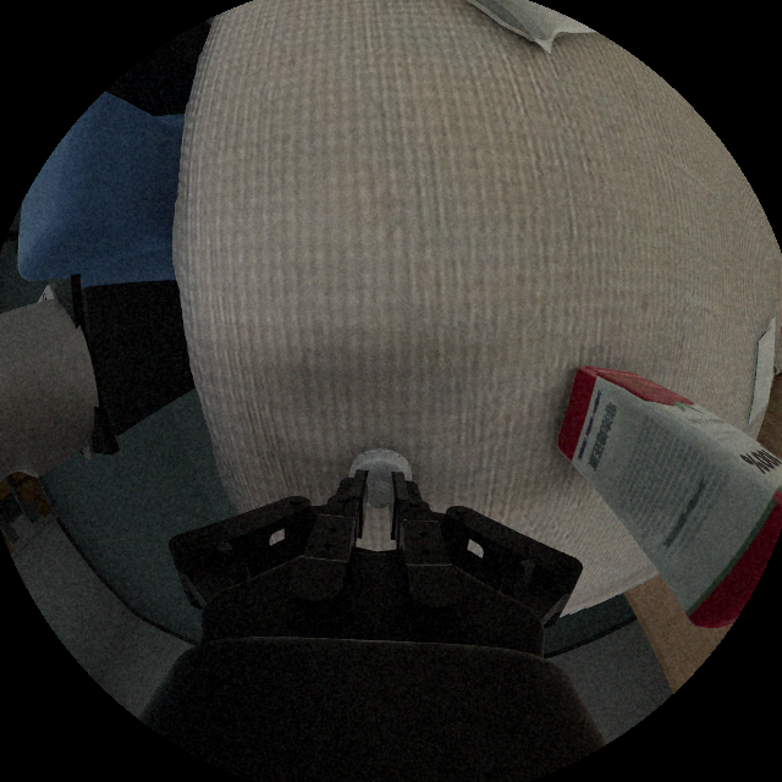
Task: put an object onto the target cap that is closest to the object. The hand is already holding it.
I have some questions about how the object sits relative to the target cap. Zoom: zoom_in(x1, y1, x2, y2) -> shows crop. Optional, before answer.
zoom_in(310, 430, 440, 560)
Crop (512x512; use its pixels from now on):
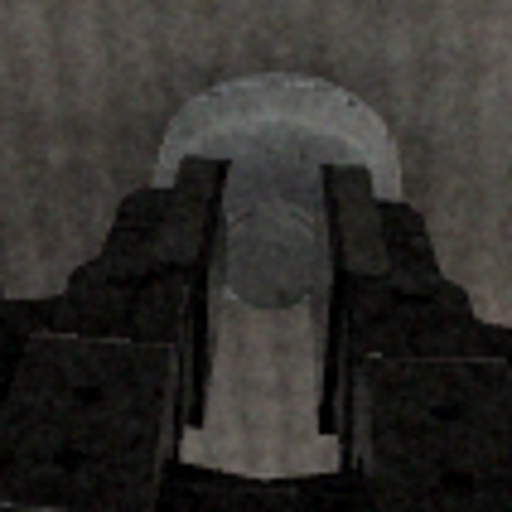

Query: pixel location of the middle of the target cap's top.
[274, 221]

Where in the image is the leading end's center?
[272, 239]

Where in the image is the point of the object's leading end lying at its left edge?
[224, 235]

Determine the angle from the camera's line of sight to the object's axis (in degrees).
31°

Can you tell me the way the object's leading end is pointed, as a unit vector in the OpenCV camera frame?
[0.00, -0.19, 0.98]

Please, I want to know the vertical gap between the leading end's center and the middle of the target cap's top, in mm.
4.4 mm

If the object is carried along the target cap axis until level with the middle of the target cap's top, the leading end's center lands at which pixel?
[273, 221]

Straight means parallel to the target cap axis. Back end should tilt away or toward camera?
away

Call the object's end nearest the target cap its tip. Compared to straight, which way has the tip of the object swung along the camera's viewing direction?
Away from the camera

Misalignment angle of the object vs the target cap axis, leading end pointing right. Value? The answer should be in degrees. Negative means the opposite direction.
0
